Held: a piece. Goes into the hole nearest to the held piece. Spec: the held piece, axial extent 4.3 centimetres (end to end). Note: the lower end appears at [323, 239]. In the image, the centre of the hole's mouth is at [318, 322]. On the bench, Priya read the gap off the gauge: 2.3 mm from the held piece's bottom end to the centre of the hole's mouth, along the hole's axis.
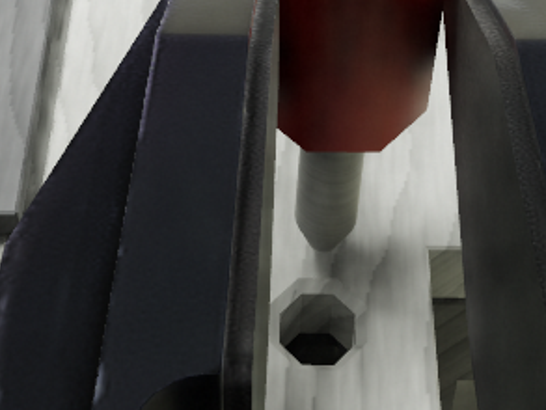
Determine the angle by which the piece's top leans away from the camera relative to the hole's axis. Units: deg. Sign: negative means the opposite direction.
+1.1
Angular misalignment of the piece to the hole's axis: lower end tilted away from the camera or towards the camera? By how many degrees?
1.1 deg towards
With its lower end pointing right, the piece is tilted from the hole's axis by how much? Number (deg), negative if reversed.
-1.0
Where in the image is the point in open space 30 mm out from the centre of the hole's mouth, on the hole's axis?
[332, 121]
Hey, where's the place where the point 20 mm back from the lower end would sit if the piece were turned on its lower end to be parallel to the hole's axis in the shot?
[332, 108]
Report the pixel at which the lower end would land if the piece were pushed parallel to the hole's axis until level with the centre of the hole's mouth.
[322, 253]
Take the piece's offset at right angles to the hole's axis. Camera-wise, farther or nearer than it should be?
Farther
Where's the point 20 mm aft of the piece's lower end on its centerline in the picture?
[336, 105]
